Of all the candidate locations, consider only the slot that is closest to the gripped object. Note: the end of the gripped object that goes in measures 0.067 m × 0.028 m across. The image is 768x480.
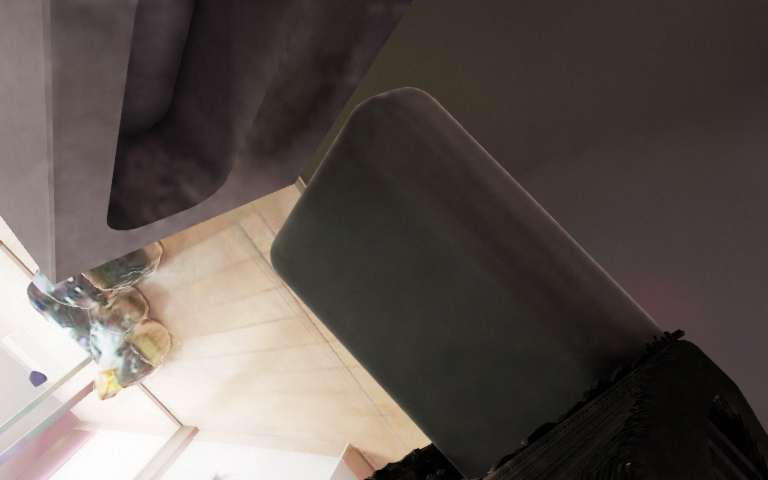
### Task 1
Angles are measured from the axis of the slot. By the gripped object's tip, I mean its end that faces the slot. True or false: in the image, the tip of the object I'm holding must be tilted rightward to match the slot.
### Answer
True

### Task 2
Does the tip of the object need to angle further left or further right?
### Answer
Further right
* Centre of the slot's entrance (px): [198, 121]
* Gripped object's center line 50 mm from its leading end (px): [455, 311]

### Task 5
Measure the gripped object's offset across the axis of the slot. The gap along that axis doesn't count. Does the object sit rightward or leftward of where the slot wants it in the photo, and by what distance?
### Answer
Rightward, 15 mm

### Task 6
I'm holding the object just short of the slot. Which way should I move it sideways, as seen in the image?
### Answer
Left.

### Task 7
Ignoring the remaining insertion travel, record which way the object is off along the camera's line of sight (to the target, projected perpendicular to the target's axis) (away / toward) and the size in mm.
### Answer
Away, 29 mm

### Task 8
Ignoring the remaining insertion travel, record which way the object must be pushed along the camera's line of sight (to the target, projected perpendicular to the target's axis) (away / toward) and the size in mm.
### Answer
Toward, 29 mm
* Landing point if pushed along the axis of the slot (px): [288, 129]
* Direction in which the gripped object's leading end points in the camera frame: [-0.69, -0.73, 0.06]
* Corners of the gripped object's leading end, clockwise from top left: [353, 96], [401, 81], [307, 221], [263, 247]
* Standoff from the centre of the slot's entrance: 16 mm
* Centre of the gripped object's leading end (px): [324, 173]
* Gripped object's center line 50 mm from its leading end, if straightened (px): [445, 320]
